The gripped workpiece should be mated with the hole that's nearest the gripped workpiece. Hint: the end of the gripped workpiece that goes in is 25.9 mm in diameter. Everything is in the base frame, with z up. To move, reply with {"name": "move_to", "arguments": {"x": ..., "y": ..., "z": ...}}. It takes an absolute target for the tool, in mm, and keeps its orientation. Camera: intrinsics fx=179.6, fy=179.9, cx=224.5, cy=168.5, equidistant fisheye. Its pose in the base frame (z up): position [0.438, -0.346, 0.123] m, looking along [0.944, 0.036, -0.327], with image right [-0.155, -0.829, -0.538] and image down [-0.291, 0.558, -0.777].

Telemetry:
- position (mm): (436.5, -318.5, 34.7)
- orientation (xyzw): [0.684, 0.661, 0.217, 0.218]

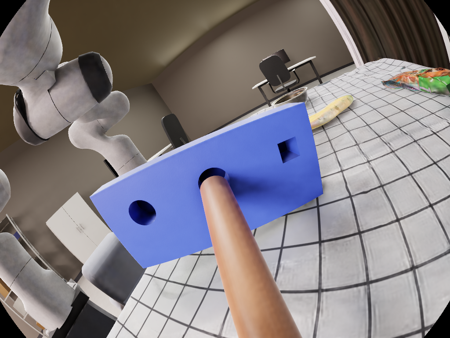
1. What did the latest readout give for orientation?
[0.684, 0.661, 0.217, 0.218]
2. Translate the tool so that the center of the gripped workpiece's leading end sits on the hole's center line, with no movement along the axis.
{"name": "move_to", "arguments": {"x": 436.5, "y": -320.5, "z": 37.8}}
